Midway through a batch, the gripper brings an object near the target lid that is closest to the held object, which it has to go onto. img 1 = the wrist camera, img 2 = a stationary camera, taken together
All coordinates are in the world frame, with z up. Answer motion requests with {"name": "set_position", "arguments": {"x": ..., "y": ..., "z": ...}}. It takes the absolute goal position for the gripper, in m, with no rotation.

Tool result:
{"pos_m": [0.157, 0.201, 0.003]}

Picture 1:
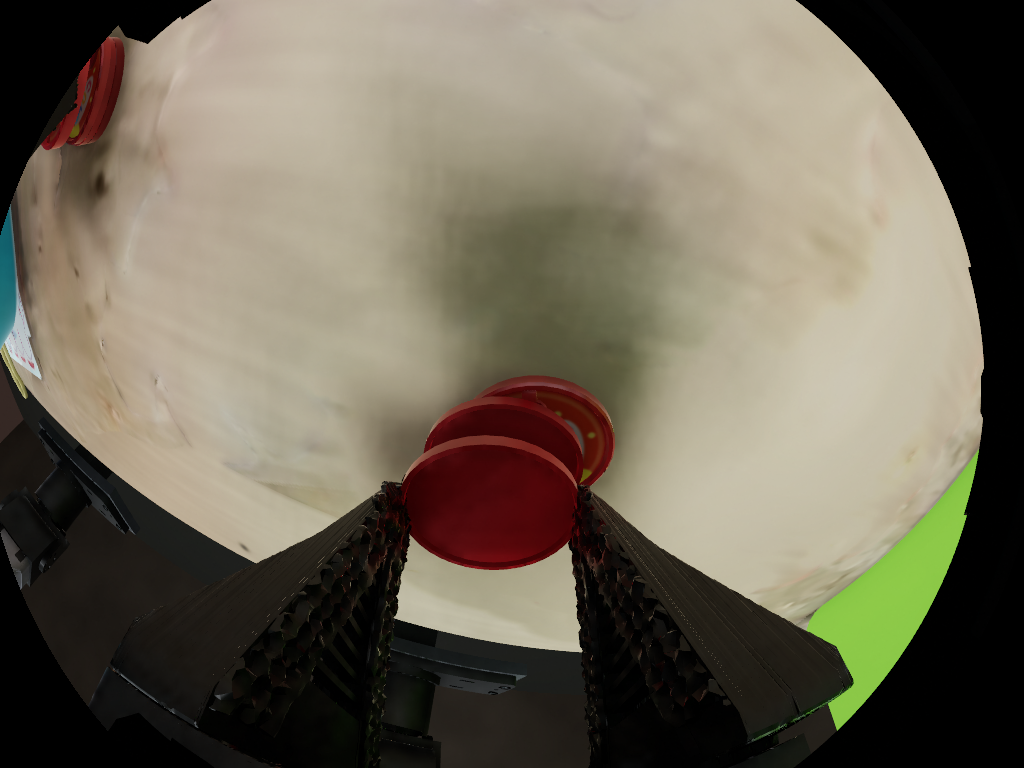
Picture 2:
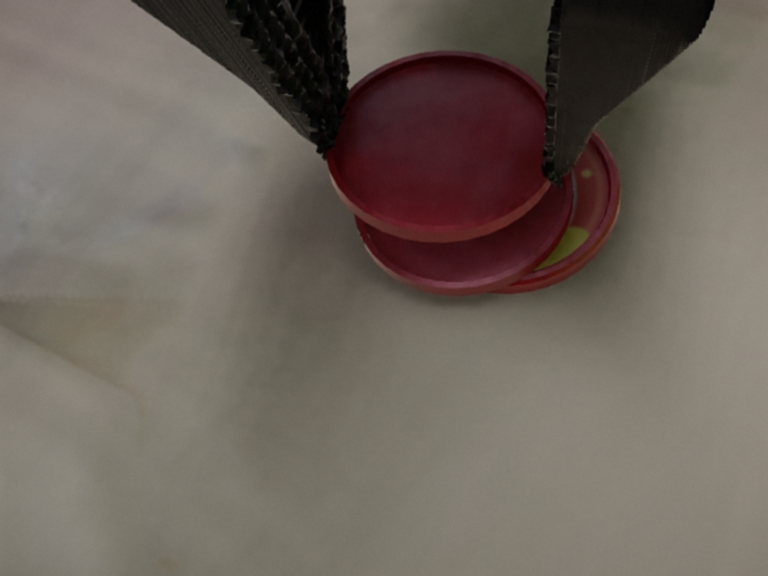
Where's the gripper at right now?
[0.157, 0.201, 0.003]
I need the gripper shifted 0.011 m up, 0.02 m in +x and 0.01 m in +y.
{"name": "set_position", "arguments": {"x": 0.177, "y": 0.211, "z": 0.014}}
